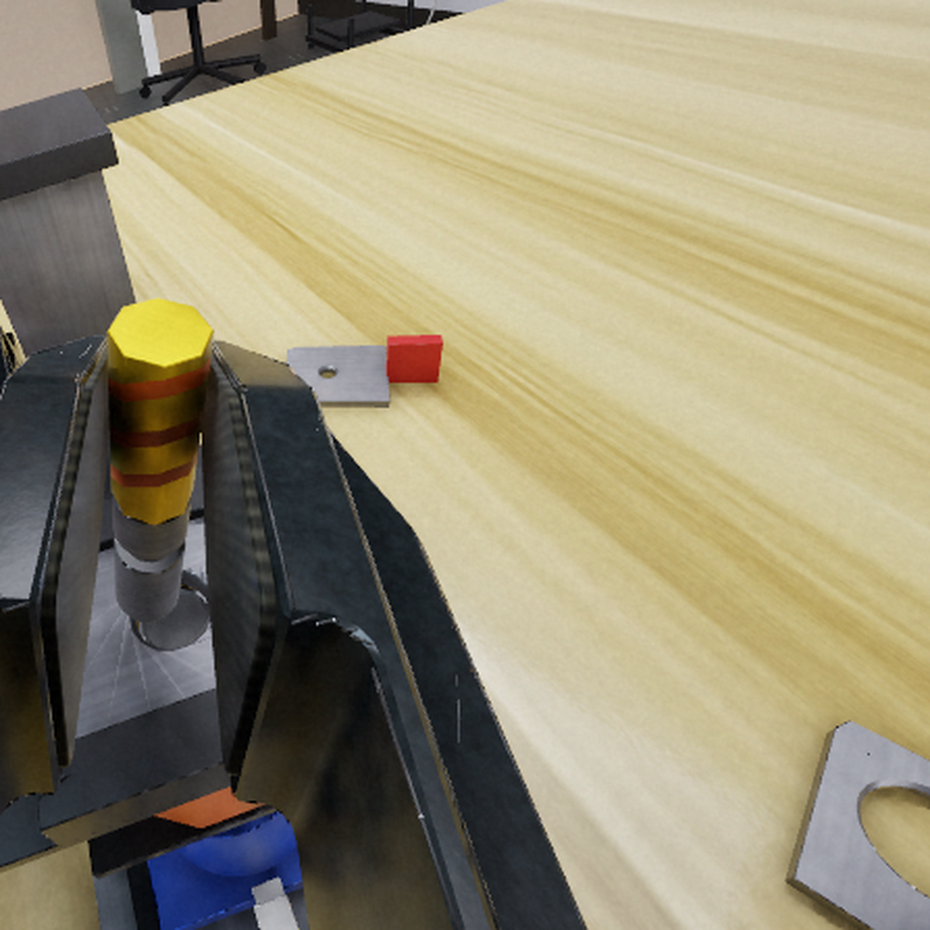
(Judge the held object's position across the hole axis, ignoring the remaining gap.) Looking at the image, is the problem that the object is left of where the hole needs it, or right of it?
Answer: It's left of it.
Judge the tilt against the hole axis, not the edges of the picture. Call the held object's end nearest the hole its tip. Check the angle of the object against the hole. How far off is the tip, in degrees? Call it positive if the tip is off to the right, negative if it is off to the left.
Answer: -11°
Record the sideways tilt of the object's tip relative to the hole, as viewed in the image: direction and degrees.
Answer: Left, 11°
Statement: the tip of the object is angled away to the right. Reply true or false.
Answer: false
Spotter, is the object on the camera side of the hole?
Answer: Yes
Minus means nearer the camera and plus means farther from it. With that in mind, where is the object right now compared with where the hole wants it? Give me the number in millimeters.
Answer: -0.8 mm
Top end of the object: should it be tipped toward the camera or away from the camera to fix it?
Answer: away
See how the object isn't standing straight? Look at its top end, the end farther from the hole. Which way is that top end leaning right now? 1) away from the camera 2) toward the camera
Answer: 2
